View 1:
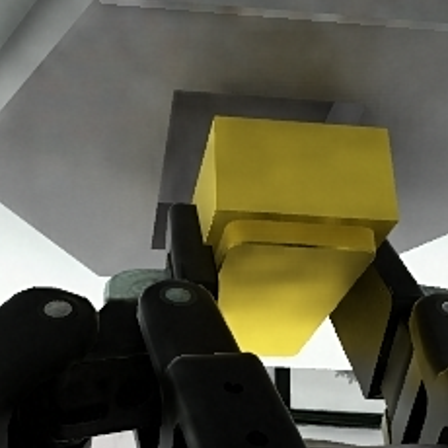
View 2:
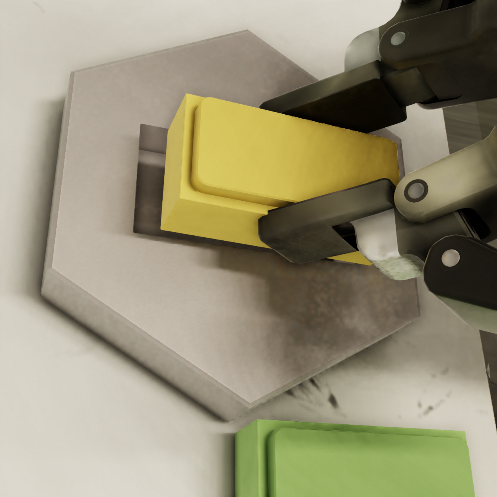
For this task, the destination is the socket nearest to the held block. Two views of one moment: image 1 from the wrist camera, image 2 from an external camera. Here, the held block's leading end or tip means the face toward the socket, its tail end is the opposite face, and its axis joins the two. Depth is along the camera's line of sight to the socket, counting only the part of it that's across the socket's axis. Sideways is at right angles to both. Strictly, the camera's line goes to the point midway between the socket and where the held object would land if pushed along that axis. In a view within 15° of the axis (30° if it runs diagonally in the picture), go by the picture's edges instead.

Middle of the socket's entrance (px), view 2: [248, 194]
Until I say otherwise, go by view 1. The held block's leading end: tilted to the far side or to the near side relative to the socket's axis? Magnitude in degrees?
Far side, 1°
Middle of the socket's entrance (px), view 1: [240, 189]
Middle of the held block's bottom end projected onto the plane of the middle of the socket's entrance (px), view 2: [262, 209]
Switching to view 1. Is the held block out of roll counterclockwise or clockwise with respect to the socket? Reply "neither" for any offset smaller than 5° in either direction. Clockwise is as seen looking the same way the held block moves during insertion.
neither
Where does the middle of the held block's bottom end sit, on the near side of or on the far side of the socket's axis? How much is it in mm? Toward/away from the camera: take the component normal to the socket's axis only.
Near side, 3 mm
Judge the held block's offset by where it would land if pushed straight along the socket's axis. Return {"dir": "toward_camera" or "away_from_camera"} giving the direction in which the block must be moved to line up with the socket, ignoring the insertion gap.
{"dir": "away_from_camera"}
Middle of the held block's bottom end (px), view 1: [263, 208]
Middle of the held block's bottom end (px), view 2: [270, 199]
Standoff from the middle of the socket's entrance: 7 mm
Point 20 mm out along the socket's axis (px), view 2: [272, 161]
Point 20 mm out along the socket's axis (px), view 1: [240, 269]
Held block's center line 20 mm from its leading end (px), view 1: [267, 293]
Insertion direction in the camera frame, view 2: [-0.33, 0.40, 0.85]
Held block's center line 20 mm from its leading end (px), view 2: [298, 166]
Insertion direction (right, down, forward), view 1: [0.03, -0.91, 0.40]
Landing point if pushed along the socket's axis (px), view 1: [263, 181]
